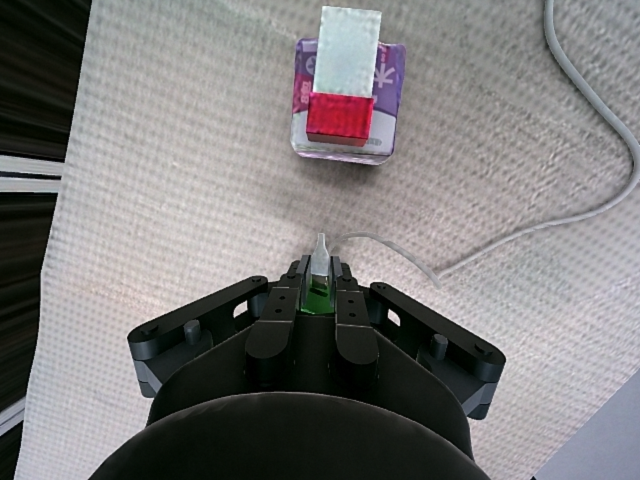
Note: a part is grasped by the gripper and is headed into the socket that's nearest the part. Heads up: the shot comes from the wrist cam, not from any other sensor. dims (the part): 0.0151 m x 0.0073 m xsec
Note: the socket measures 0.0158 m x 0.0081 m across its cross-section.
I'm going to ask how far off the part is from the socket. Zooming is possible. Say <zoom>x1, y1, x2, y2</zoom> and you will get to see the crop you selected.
<zoom>280, 220, 380, 320</zoom>
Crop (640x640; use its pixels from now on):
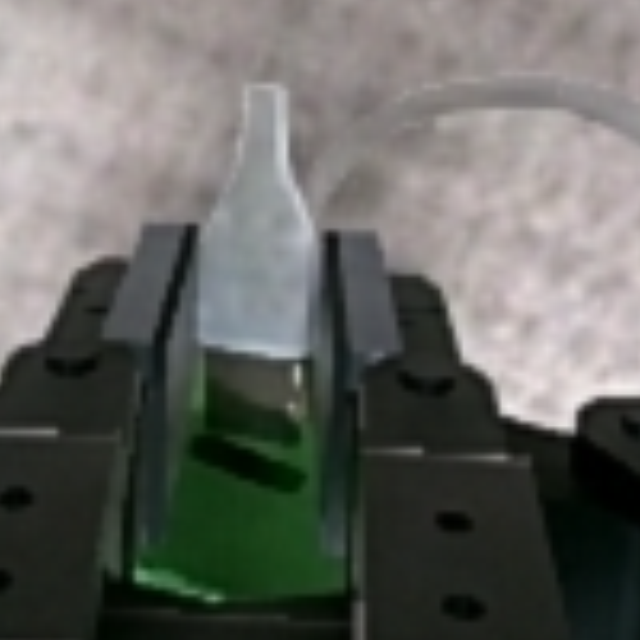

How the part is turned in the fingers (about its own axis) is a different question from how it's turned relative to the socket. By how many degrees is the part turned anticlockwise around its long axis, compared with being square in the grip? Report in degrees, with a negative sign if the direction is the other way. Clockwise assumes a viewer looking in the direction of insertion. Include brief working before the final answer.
Across its leading end, its midline runs from [209, 426] to [299, 442]
Square in the fingers, that would run from [206, 432] to [302, 436]
So it's rolled about 18° clockwise
Answer: -18

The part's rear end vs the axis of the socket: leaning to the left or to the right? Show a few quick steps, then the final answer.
Leading end at [254, 434]
30 mm back along its center line: [261, 202]
If it were straight, that would be at [320, 212]
The difference has a component of 59.6 px to the left
At about 8.32 px/mm, that's 59.6 / 8.32 = 7.2 mm
Its rear end leans asin(7.2 / 30) = 14° that way, so its leading end points to the right
Answer: left

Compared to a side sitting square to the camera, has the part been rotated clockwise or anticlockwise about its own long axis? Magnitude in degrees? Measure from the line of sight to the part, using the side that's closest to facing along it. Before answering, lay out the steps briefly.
Across its leading end, its midline runs from [209, 426] to [299, 442]
Square to the camera, that would run from [206, 432] to [302, 436]
So it's rolled about 19° clockwise
Answer: clockwise, 19°
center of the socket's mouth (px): [244, 462]
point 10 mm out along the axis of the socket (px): [265, 392]
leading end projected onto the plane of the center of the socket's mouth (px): [243, 469]
